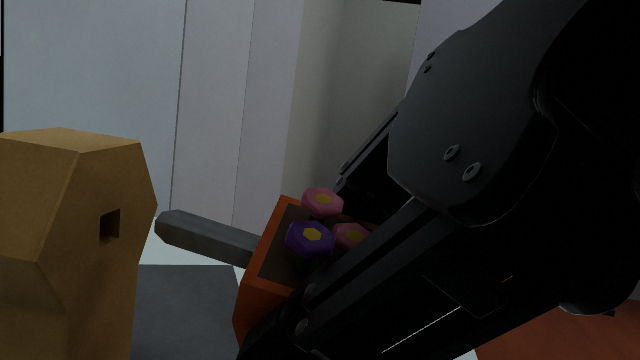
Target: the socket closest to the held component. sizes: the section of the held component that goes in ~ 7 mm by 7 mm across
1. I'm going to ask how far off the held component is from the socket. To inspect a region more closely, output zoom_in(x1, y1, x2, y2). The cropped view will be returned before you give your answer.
zoom_in(30, 100, 280, 350)
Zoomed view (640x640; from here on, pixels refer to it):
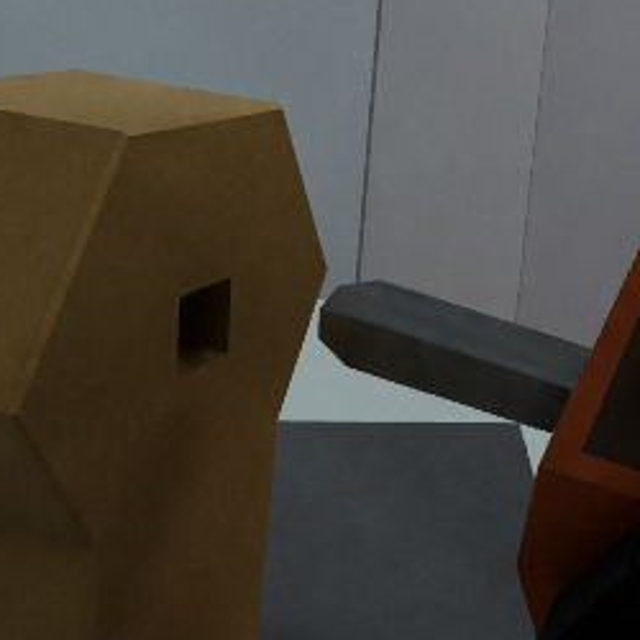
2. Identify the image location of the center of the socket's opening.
[204, 326]
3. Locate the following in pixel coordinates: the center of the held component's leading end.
[327, 311]
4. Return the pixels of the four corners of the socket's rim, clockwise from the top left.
[179, 297], [231, 275], [227, 352], [176, 379]
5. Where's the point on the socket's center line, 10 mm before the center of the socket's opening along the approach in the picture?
[297, 344]
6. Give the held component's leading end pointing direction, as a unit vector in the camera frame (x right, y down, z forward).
[-0.95, -0.31, 0.02]
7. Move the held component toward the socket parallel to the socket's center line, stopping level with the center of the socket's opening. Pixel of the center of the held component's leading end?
[236, 293]
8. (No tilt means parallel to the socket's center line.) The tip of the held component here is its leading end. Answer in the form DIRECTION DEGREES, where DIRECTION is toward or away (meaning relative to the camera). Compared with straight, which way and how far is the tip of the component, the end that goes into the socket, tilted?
toward 7.4
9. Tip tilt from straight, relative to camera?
7.4° toward the camera.
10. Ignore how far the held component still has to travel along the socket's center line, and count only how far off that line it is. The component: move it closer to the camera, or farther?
Closer
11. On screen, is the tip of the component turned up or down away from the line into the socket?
up
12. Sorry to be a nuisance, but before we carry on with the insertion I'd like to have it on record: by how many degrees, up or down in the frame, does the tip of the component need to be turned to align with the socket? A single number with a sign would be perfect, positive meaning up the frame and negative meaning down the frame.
-6.9°
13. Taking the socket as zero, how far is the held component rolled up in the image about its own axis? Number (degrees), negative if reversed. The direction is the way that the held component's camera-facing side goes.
-20.6
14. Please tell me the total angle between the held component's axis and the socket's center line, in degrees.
10.1
